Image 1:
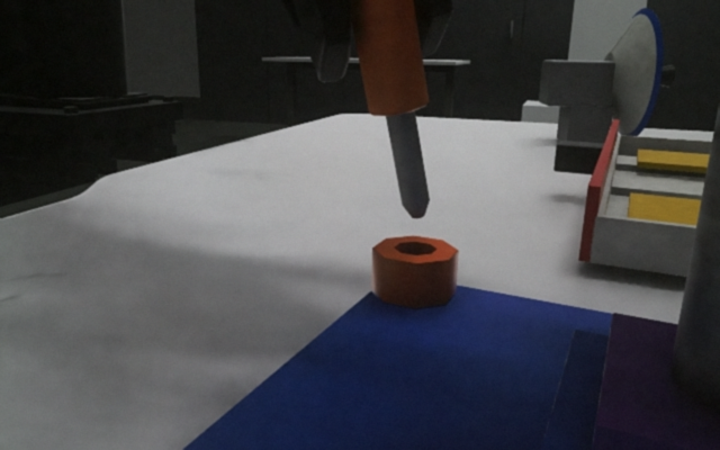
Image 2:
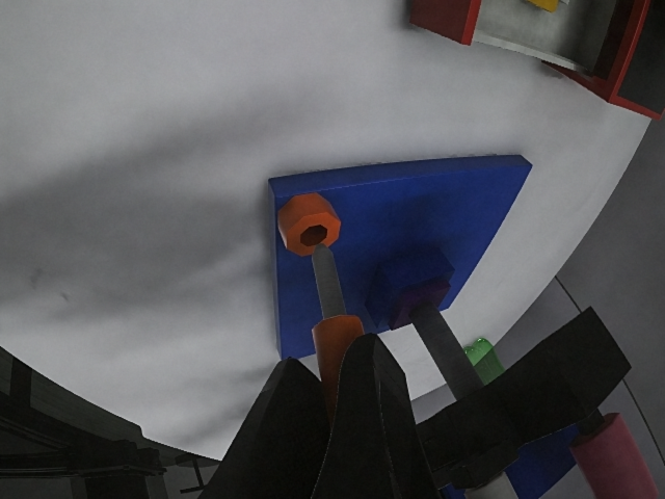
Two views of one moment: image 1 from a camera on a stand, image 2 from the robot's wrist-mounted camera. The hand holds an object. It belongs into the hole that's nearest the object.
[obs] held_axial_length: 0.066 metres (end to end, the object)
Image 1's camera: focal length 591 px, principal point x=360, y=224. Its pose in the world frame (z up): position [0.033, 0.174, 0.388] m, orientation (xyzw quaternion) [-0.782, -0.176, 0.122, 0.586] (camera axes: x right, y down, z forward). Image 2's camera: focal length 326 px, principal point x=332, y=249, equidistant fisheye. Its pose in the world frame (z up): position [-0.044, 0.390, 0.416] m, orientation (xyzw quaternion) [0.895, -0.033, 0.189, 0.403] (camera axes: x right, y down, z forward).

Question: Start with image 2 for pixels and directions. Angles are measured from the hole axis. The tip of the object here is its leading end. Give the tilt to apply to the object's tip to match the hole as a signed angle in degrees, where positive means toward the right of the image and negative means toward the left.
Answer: -12°

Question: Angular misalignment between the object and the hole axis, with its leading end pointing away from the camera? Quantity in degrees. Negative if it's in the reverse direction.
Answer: -5

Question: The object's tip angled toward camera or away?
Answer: toward

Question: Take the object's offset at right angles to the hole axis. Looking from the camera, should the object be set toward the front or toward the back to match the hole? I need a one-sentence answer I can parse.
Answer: It should be set toward the back.

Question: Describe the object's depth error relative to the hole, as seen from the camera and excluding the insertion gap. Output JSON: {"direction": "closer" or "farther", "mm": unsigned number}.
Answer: {"direction": "closer", "mm": 3}
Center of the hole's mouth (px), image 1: x=415, y=248
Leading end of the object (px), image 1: x=418, y=216
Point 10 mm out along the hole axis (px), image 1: x=417, y=209
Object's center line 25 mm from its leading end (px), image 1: x=401, y=119
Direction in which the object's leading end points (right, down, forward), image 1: [0.20, 0.92, 0.35]
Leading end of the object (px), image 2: x=320, y=245
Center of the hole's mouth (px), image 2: x=313, y=235
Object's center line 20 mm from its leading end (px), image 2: x=331, y=300
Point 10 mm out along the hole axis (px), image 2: x=323, y=256
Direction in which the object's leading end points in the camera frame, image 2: [-0.19, -0.83, 0.52]
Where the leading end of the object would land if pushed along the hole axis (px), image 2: x=312, y=230
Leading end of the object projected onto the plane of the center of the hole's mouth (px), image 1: x=417, y=244
